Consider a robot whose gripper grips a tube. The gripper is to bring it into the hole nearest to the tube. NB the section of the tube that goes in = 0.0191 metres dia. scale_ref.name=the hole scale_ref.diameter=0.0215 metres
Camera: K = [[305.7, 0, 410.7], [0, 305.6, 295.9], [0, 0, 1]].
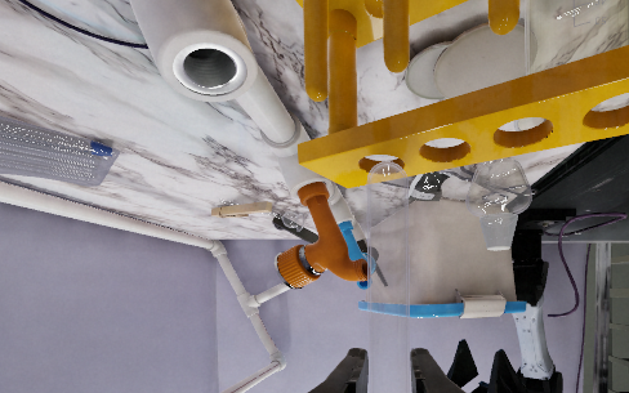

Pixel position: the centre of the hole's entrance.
(381, 165)
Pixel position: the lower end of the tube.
(387, 163)
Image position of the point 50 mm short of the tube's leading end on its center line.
(388, 269)
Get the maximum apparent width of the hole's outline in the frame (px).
46 px
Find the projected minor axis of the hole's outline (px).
19 px
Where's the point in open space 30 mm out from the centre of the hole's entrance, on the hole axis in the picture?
(382, 227)
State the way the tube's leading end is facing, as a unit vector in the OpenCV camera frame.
[-0.01, -1.00, 0.00]
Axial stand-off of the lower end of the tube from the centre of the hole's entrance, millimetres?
0.4 mm
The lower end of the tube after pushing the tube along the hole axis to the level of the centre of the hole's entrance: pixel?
(387, 162)
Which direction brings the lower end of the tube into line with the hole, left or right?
Left
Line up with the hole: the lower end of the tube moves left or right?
Left
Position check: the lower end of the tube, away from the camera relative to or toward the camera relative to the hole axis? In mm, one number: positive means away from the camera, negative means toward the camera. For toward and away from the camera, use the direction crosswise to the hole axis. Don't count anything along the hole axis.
-3.3
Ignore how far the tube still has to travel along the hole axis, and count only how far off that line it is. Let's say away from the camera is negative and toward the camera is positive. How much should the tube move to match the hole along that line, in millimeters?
-3.3 mm
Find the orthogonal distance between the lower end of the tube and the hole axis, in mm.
4.3 mm
